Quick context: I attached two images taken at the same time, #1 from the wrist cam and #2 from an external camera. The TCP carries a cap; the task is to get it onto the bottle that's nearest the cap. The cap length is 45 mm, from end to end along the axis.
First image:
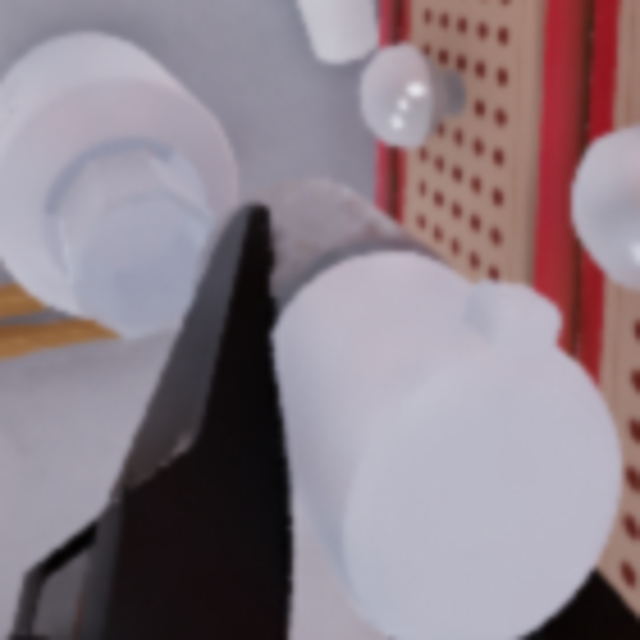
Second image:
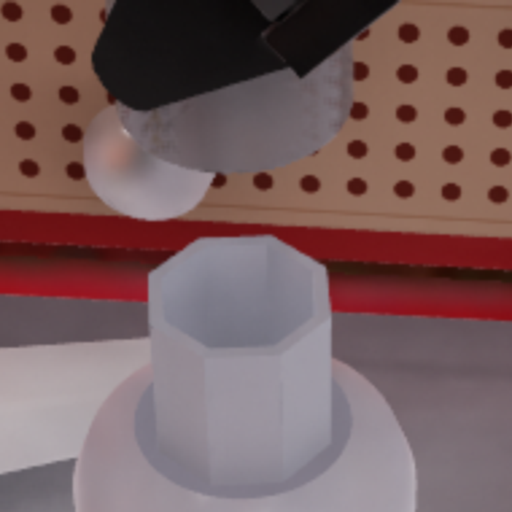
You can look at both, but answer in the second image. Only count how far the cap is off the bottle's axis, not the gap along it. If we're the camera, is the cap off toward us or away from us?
away from us
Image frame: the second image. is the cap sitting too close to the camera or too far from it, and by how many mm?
too far from the camera, 15.3 mm
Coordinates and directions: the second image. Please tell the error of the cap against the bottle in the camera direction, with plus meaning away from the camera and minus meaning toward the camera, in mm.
+15.3 mm
